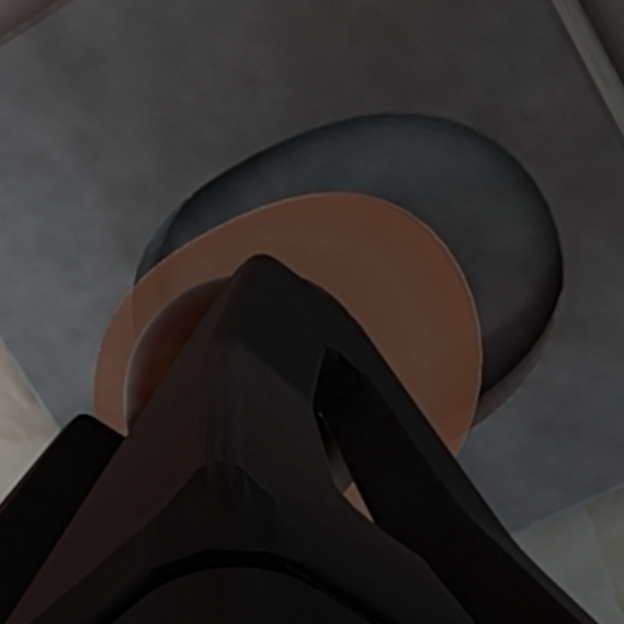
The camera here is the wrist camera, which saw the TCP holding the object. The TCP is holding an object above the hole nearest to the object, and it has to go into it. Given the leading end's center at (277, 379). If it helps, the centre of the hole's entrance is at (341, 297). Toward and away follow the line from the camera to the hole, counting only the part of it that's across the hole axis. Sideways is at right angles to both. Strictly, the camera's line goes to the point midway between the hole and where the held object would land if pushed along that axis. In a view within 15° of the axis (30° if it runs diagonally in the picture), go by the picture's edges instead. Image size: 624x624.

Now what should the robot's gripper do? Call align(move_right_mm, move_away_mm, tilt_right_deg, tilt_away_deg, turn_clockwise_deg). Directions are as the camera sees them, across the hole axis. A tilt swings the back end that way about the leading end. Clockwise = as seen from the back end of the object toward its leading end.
align(1.4, -8.4, 25, 5, 0)

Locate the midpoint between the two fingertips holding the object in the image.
(208, 373)

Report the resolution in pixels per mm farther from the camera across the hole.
8.4

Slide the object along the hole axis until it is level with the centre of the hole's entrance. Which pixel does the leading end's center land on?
(295, 350)

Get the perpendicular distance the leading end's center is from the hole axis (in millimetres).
8.5
